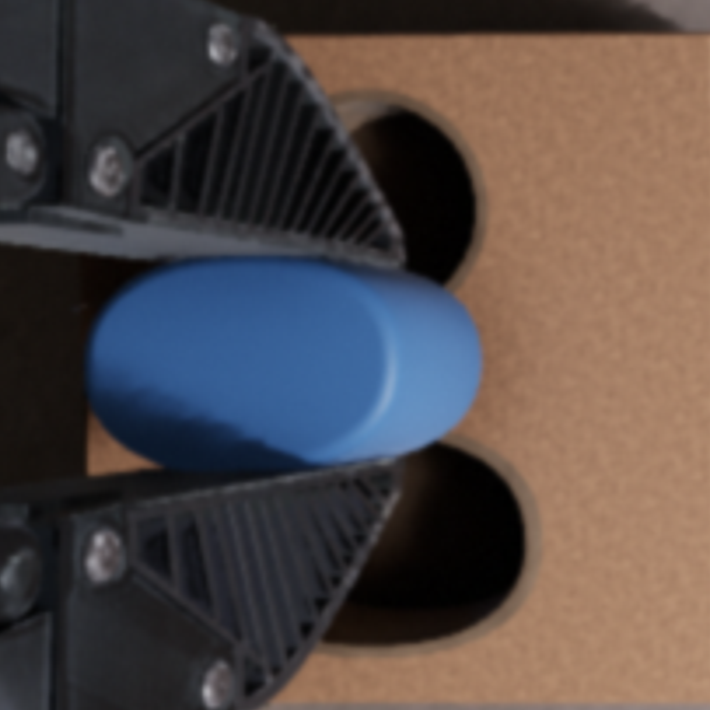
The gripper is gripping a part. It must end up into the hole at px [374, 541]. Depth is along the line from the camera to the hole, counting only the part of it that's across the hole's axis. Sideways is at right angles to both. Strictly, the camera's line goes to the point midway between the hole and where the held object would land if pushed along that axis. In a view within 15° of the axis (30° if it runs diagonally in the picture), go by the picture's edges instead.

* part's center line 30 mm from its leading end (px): (249, 363)
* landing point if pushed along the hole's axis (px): (350, 359)
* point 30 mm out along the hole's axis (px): (298, 592)
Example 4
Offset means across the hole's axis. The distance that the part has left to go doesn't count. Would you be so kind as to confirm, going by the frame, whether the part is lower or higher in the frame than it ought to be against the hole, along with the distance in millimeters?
Higher, 26 mm
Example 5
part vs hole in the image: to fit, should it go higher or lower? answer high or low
low
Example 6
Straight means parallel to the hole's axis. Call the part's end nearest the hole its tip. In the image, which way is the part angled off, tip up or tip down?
Tip down
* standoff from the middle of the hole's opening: 5 mm
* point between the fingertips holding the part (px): (320, 362)
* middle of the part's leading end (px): (339, 362)
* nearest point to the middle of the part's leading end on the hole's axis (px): (363, 548)
